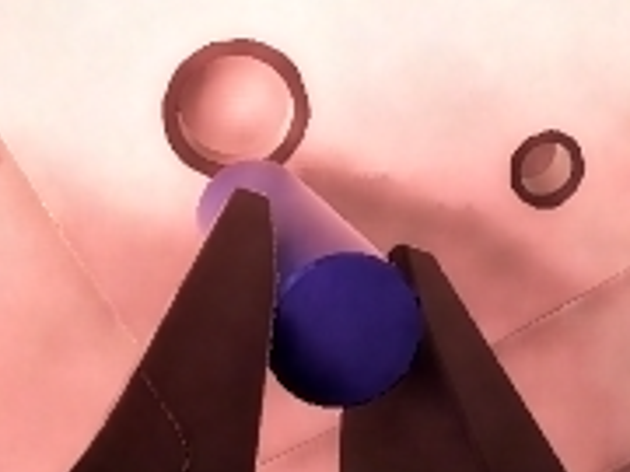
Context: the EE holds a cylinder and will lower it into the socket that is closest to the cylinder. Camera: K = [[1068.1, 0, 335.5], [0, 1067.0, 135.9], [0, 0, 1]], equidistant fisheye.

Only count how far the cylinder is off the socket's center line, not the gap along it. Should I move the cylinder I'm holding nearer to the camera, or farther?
I should move it nearer.
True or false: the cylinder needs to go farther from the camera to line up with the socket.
False
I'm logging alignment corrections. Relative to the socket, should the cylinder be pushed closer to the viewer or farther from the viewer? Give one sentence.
It should be pushed closer to the viewer.
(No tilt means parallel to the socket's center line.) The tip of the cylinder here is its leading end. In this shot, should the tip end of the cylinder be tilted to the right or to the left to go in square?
It should be tilted to the right.
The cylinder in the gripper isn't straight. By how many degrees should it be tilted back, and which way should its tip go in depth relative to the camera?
6°, tip toward the camera
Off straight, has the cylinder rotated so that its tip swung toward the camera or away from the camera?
Away from the camera
